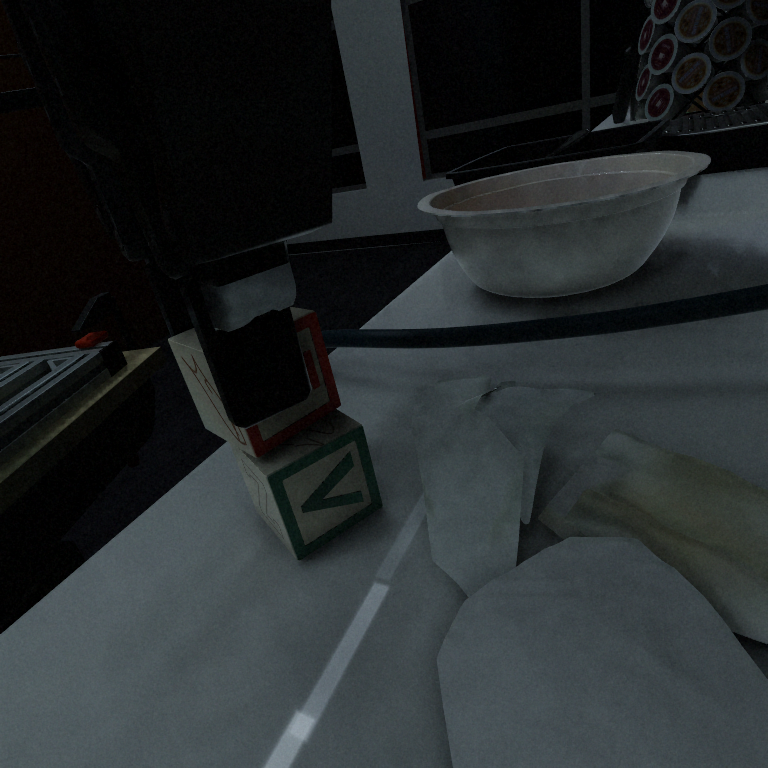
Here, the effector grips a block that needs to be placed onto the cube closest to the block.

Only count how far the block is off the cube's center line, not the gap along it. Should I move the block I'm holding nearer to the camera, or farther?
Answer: I should move it nearer.
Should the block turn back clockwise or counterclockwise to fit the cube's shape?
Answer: clockwise
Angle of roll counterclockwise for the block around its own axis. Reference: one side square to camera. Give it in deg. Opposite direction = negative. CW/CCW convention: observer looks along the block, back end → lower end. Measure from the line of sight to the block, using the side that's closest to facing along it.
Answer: 24
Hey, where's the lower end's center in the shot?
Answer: (272, 417)
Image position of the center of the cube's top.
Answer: (291, 429)
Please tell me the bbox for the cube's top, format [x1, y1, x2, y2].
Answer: [224, 392, 363, 477]
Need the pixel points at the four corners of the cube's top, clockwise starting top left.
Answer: (224, 434), (311, 392), (363, 424), (265, 477)
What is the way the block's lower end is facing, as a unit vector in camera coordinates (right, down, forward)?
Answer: [0.20, 0.87, 0.44]
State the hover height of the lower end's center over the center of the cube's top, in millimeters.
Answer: 2
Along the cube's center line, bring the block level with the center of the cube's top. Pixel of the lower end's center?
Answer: (274, 422)
